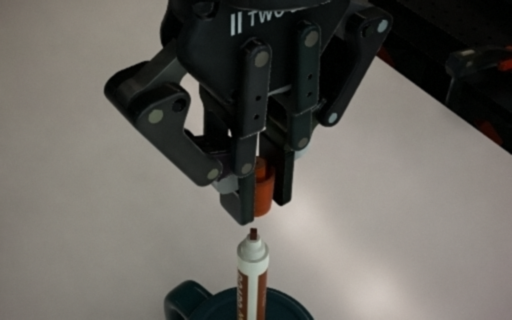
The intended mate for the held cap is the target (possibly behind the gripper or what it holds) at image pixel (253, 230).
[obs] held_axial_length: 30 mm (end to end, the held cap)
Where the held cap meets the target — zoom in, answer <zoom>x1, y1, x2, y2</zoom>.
<zoom>220, 150, 320, 250</zoom>
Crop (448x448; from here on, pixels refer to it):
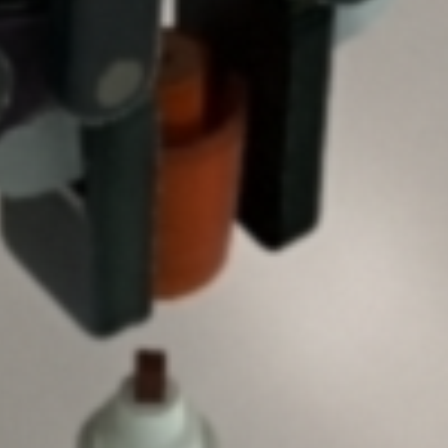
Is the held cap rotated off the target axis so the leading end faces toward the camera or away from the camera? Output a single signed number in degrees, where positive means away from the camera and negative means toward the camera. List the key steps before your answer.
If it were straight, the held cap would be seen about 42° from end-on
It's seen about 42° from end-on
Its back end leans 42 - 42 = 0°
So: 0
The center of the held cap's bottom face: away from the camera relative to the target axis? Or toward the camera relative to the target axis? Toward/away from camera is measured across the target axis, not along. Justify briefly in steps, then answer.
Leading end at [152, 243], target at [150, 360]
Gap along the axis ≈ 15.4 mm
Pushed straight on, it lands at [149, 329]
Its miss has a component of 30.5 px away from the camera
Scale that way ≈ 6.45 px/mm
Offset = 30.5 / 6.45 = 4.7 mm
So: Away
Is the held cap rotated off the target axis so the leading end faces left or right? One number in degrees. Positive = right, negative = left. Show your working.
Leading end at [152, 243]
30 mm back along its center line: [160, 58]
If it were straight, that would be at [157, 58]
The difference has a component of 2.6 px right
At about 9.2 px/mm, that's 2.6 / 9.2 = 0.3 mm
Its back end leans asin(0.3 / 30) = 1° that way, so its leading end points left
So: -1
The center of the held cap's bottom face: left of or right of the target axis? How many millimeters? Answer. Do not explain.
Left, 0.2 mm
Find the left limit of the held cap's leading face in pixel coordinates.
[73, 240]
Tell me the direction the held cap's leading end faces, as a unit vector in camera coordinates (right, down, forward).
[-0.03, 0.72, 0.69]
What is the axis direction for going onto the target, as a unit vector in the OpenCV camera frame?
[-0.02, 0.72, 0.69]
